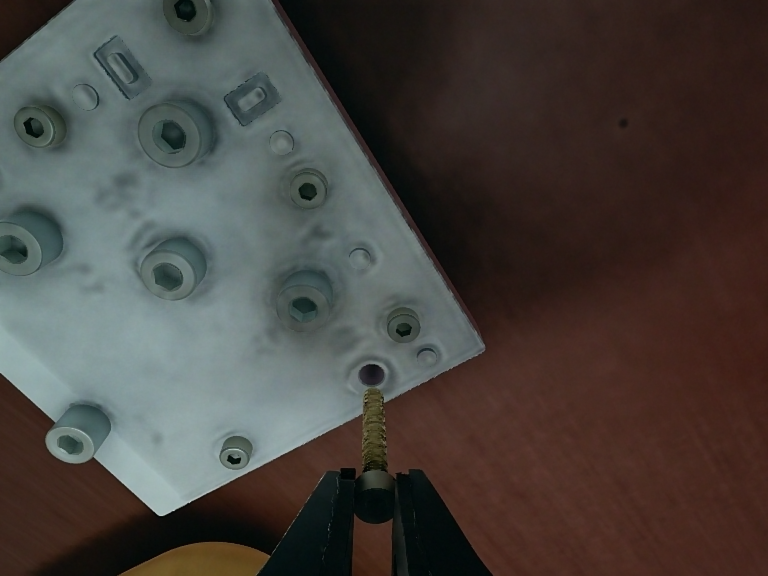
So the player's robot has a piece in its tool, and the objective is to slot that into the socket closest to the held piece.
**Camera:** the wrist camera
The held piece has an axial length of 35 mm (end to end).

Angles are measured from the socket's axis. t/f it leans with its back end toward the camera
true

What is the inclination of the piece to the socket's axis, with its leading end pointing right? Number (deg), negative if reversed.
-1

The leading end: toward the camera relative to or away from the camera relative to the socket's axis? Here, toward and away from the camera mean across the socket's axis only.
toward
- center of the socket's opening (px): x=371, y=375
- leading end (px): x=373, y=393
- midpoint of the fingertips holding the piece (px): x=374, y=498
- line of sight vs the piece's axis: 34°

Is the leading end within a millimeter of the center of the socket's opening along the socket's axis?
no
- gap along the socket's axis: 12.3 mm
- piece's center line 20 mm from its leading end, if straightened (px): x=372, y=453
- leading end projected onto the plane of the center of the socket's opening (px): x=373, y=365
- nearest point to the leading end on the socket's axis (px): x=371, y=405
